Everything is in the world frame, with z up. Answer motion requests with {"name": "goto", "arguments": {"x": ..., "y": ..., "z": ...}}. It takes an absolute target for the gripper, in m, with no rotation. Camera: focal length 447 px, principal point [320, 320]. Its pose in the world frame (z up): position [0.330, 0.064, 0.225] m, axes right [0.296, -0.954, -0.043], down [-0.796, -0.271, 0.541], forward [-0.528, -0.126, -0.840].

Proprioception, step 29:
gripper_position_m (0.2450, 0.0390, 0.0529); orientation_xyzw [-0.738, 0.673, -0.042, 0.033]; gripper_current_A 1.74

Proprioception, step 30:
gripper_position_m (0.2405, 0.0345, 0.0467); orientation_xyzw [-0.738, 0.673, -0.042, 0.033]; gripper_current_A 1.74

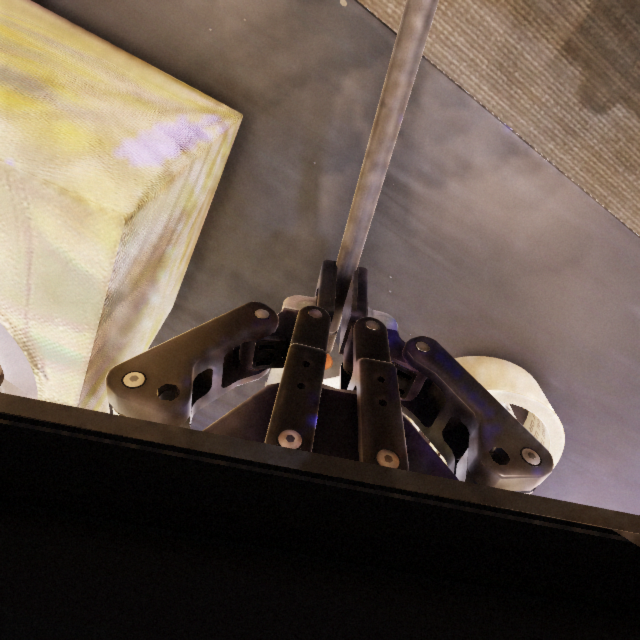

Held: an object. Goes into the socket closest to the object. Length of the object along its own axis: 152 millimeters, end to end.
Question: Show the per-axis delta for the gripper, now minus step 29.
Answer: (-0.0045, -0.0045, -0.0062)

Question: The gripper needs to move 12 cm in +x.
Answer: {"name": "goto", "arguments": {"x": 0.3605, "y": 0.0345, "z": 0.0467}}

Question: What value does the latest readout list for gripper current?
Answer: 1.74 A

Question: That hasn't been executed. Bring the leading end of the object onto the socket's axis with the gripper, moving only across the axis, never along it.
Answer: {"name": "goto", "arguments": {"x": 0.2395, "y": 0.0352, "z": 0.0514}}
